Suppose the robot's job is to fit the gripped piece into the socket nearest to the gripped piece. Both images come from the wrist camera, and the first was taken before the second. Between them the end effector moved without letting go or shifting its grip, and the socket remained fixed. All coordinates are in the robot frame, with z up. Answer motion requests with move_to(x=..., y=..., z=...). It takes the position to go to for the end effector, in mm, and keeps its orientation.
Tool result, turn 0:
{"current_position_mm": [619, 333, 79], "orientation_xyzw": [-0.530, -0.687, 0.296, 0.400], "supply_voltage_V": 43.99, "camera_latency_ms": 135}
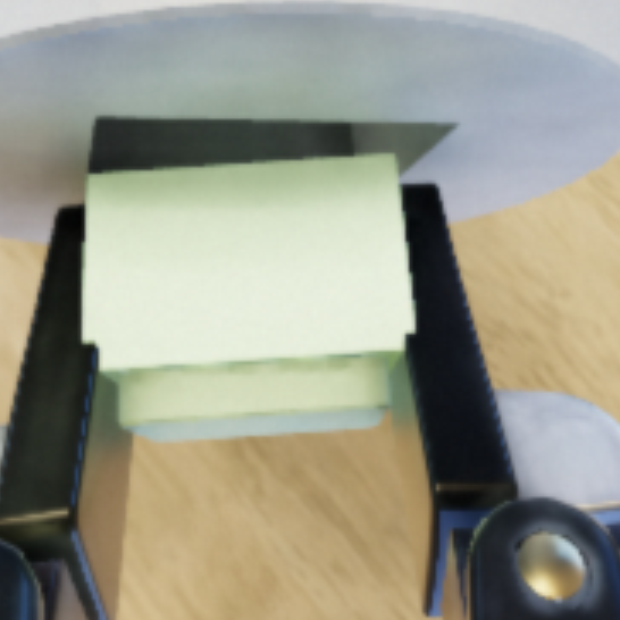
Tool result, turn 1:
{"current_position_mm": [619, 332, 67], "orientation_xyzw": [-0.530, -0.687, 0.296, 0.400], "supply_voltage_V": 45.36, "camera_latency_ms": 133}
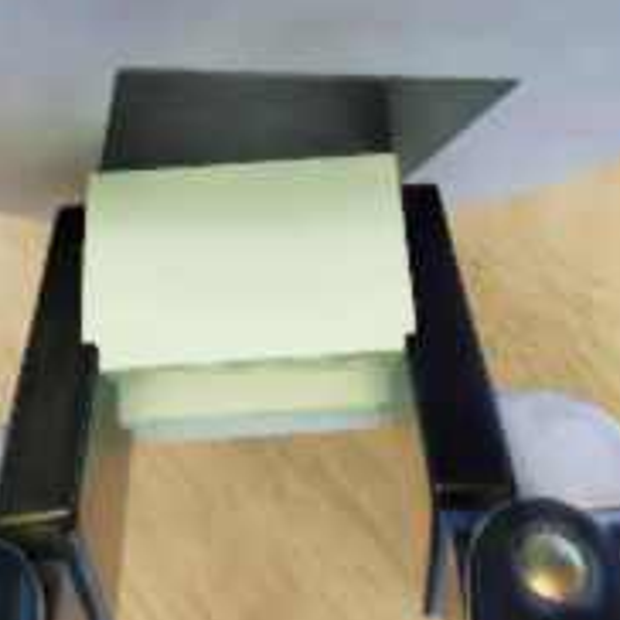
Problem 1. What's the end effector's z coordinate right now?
67 mm

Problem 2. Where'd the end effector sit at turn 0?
[619, 333, 79]
